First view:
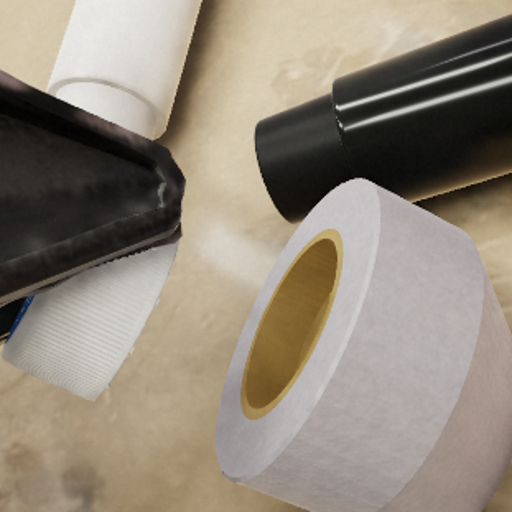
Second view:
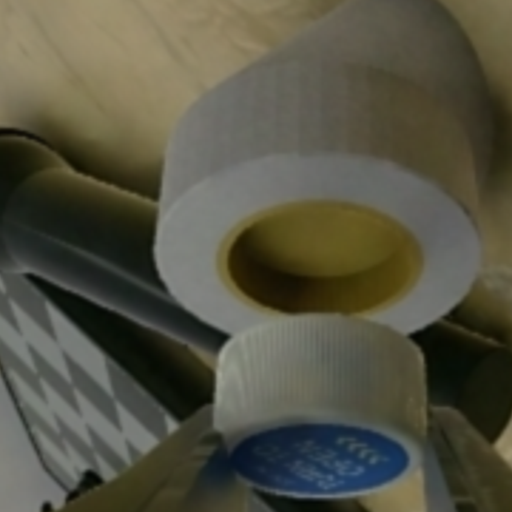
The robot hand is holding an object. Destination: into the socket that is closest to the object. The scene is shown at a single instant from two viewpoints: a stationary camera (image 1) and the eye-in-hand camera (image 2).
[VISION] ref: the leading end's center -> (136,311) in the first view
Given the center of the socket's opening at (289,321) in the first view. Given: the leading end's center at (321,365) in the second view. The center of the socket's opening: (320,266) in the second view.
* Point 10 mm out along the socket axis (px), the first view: (237,297)
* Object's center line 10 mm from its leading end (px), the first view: (77,284)
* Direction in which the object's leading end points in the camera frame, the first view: [0.84, 0.46, 0.30]
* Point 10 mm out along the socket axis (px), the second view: (320,316)
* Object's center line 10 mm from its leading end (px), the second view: (320,427)
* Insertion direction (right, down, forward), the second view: [-0.03, -0.83, 0.55]
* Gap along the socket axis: 24.6 mm
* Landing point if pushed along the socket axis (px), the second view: (321,233)
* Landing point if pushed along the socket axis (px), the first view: (273,370)
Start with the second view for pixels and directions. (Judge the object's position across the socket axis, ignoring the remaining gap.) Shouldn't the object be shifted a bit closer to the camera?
No
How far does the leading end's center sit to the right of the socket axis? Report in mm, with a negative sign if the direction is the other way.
0.2
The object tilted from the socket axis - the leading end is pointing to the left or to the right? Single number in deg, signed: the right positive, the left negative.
1.0
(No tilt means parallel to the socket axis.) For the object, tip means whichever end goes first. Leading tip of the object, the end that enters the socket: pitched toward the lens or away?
Toward the lens
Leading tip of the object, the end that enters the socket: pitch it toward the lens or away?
Away
